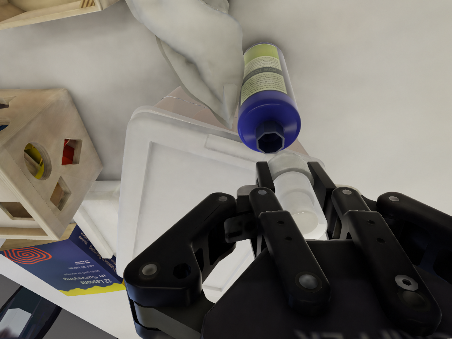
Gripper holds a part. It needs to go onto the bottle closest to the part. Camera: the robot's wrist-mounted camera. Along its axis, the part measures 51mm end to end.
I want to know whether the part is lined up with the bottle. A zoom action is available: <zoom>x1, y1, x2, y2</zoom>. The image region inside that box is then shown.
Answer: <zoom>170, 100, 370, 300</zoom>
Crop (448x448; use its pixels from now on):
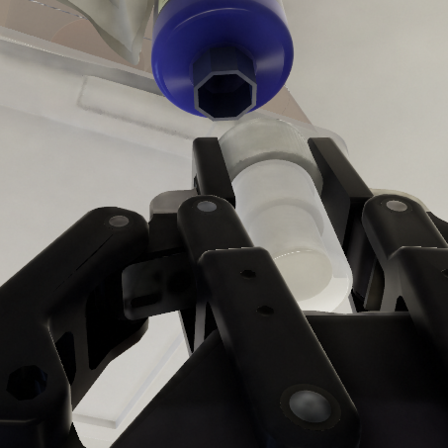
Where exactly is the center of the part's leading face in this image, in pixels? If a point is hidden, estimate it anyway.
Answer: (259, 161)
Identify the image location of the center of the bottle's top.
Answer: (225, 96)
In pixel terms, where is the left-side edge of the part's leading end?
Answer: (210, 169)
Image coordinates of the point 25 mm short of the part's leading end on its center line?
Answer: (276, 214)
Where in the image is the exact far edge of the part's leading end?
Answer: (264, 201)
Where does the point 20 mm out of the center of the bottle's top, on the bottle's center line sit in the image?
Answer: (229, 135)
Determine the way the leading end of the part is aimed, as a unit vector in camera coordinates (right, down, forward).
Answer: [0.02, -0.51, 0.86]
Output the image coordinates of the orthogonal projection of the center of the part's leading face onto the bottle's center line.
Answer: (233, 174)
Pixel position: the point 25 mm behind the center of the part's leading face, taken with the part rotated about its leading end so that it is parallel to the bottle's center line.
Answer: (269, 229)
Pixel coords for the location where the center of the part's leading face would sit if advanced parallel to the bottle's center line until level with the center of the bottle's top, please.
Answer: (247, 83)
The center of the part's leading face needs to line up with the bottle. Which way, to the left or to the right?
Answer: left
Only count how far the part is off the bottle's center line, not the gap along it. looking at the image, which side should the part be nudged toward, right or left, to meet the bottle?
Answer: left
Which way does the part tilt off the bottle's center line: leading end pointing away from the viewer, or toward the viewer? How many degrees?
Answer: 11° away
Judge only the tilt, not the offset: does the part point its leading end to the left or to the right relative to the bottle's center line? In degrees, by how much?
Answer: 4° left
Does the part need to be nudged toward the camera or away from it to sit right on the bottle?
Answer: Away from it
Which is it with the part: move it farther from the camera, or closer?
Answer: Move it farther from the camera, 4 mm.
